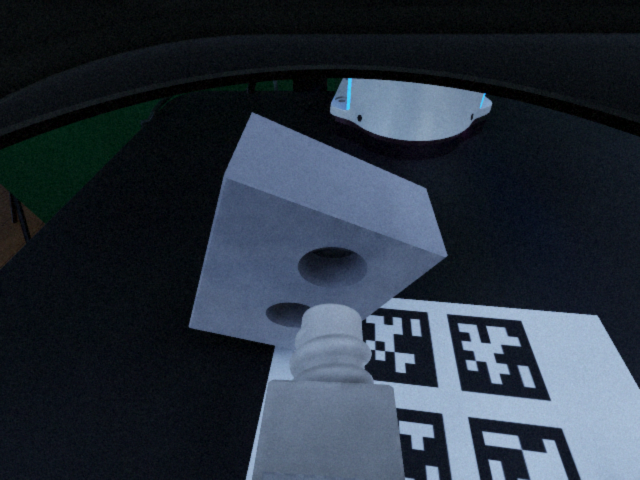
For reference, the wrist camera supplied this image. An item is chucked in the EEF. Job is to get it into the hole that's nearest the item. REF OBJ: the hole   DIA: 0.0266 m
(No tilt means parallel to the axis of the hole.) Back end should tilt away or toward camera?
away
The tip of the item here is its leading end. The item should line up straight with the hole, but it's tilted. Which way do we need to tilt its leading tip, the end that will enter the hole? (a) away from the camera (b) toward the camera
b
